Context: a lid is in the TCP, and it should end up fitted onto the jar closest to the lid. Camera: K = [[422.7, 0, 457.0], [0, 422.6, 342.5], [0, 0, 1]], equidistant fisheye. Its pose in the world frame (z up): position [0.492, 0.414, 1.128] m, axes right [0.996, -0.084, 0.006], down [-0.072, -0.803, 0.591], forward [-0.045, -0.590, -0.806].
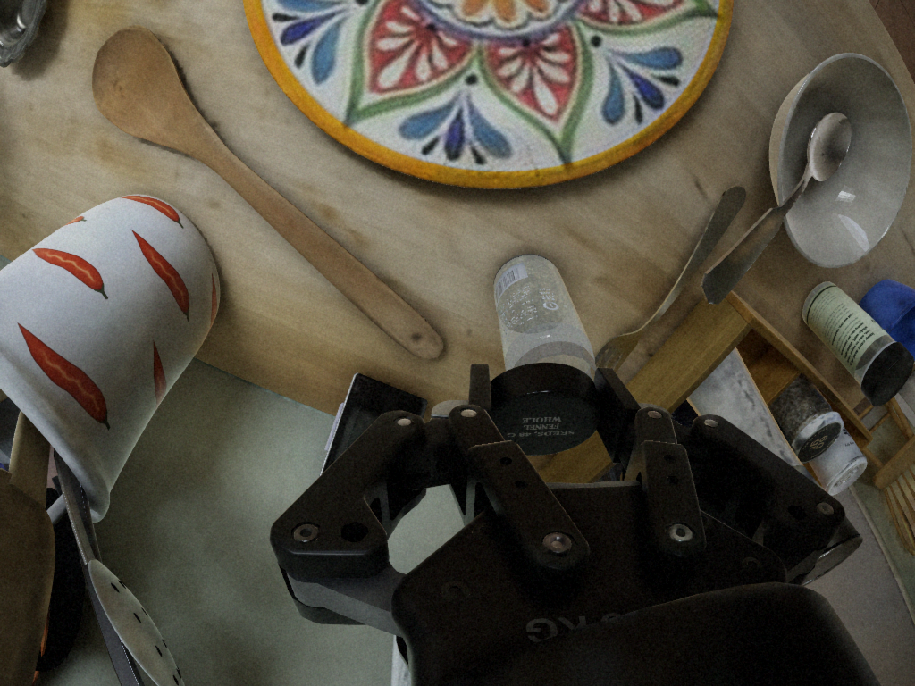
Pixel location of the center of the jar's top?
(556, 386)

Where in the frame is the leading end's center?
(538, 400)

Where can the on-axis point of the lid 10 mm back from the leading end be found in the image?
(540, 420)

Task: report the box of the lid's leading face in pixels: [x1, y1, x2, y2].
[481, 362, 596, 430]

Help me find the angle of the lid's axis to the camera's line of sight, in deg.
55 deg

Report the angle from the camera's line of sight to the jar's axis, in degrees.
44 deg

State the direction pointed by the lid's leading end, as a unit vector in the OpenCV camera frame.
[0.05, -0.73, 0.68]

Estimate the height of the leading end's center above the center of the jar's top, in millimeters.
21.0 mm

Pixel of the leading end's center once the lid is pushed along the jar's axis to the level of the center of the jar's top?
(531, 367)

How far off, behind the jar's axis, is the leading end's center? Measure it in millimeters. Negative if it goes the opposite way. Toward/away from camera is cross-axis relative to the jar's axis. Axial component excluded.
-15.7

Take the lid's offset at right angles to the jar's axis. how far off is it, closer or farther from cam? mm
closer, 15.7 mm

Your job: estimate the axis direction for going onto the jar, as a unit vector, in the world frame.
[0.00, 0.00, -1.00]

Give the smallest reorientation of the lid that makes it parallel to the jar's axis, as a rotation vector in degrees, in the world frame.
[-10, 4, 0]

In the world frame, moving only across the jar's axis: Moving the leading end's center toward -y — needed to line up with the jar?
Yes

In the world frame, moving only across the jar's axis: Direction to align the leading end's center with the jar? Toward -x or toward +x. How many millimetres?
+x, 12.1 mm

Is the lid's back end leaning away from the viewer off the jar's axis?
Yes

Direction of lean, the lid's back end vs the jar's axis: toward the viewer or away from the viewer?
Away
